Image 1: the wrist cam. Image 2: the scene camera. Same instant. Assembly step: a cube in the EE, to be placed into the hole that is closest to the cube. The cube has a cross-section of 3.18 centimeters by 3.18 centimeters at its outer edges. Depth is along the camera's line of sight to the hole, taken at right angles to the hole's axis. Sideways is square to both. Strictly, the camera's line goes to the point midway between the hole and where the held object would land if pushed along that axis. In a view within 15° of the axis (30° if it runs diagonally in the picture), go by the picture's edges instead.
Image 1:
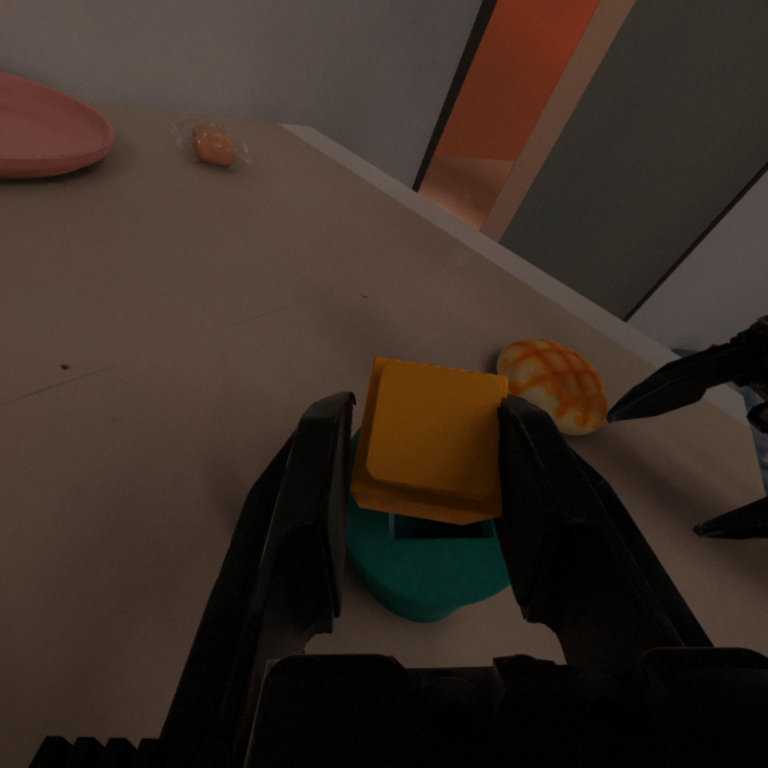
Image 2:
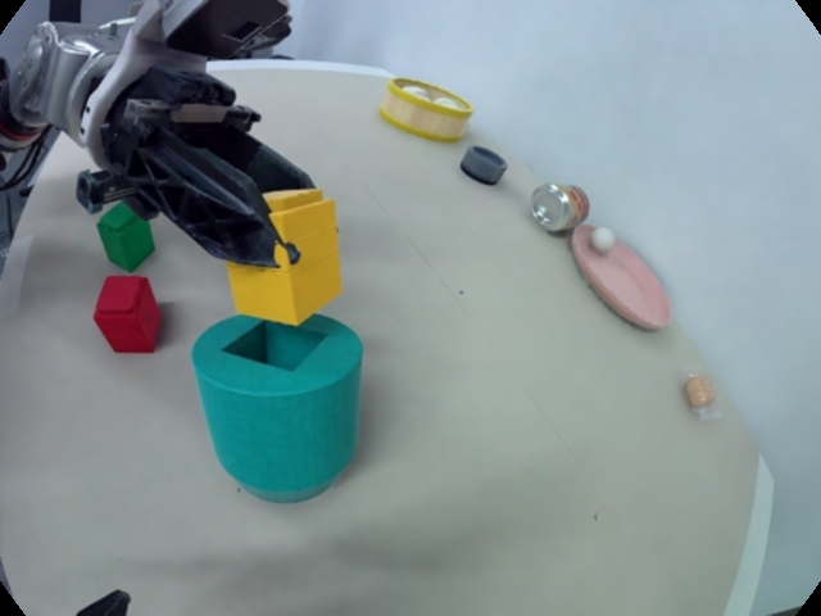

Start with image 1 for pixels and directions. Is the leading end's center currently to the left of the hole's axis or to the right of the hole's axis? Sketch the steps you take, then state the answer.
Leading end at (417,463), hole at (437,486)
Gap along the axis ≈ 15.9 mm
Pushed straight in, it lands at (418,477)
Its miss has a component of 18.8 px to the left
Scale that way ≈ 2.92 px/mm
Offset = 18.8 / 2.92 = 6.4 mm
Final answer: left
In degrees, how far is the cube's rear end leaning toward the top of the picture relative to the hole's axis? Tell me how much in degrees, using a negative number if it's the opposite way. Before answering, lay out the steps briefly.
Leading end at (417,463)
30 mm back along its center line: (428,439)
If it were straight, that would be at (415,425)
The difference has a component of 13.7 px toward the bottom of the picture
At about 3.87 px/mm, that's 13.7 / 3.87 = 3.5 mm
Its rear end leans asin(3.5 / 30) = 7° that way, so its leading end points toward the top of the picture
Final answer: -7
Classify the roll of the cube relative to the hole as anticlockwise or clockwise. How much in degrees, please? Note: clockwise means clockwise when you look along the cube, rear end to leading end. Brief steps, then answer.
Across its leading end, its midline runs from (367,454) to (468,471)
Matched to the hole, that would run from (366,463) to (468,463)
So it's rolled about 9° clockwise
Final answer: clockwise, 9 degrees
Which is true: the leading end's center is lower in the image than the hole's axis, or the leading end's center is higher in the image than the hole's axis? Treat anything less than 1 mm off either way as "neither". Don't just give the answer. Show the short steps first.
Leading end at (417,463), hole at (437,486)
Gap along the axis ≈ 15.9 mm
Pushed straight in, it lands at (418,477)
Its miss has a component of 9.4 px toward the top of the picture
Scale that way ≈ 2.9 px/mm
Offset = 9.4 / 2.9 = 3.2 mm
Final answer: higher
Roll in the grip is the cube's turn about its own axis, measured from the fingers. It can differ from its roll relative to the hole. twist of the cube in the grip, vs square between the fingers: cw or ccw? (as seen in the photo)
cw
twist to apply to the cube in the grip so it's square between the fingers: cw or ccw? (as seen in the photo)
ccw
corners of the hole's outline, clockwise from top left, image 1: (389,441), (481,438), (493,538), (389,538)
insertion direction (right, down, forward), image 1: [0.09, 0.48, 0.87]
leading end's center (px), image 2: (289,302)
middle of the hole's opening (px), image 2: (276,342)
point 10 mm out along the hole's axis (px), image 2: (275,319)
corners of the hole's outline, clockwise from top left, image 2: (220,350), (264,319), (329,334), (292,371)
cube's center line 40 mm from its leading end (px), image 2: (276,202)
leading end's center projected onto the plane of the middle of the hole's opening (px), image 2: (290,337)
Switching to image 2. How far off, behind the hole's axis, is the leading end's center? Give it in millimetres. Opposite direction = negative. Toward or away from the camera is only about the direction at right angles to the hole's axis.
3.9
